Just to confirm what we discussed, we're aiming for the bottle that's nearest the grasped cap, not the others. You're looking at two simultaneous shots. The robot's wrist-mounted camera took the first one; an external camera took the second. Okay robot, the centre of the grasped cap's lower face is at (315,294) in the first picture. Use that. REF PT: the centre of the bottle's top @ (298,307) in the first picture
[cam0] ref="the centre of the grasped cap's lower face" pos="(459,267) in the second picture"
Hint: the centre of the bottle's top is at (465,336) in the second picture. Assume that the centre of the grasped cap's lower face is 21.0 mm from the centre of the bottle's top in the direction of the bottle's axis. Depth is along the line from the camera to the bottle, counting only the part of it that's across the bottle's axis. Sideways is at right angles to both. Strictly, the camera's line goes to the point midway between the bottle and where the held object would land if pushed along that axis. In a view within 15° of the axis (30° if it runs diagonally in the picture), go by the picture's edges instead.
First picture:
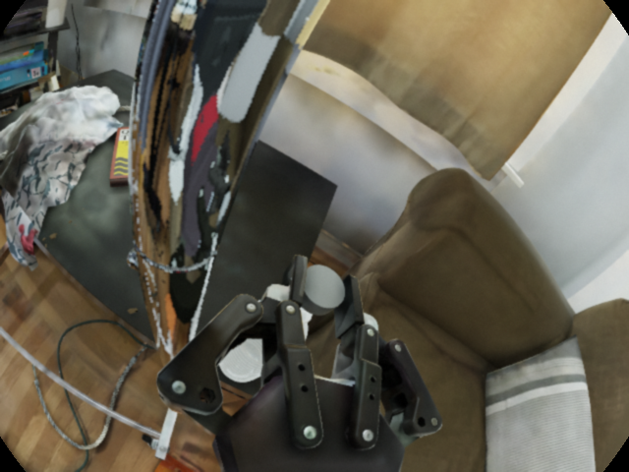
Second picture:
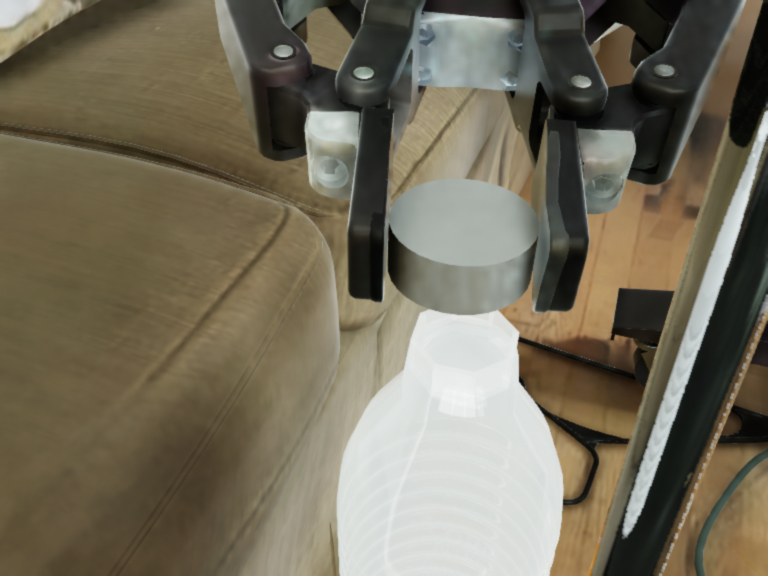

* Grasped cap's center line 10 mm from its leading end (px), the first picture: (322,287)
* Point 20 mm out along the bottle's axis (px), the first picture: (310,295)
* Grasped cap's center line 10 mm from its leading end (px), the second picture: (463,227)
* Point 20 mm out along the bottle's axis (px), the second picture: (471,267)
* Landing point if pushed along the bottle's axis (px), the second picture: (452,339)
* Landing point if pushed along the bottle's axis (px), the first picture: (301,306)

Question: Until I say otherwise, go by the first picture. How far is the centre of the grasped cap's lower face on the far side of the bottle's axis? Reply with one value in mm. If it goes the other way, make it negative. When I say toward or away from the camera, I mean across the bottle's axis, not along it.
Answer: 3

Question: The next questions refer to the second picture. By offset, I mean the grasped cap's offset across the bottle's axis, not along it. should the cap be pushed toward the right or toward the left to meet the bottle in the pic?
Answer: toward the right

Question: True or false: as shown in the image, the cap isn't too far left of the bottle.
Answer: False
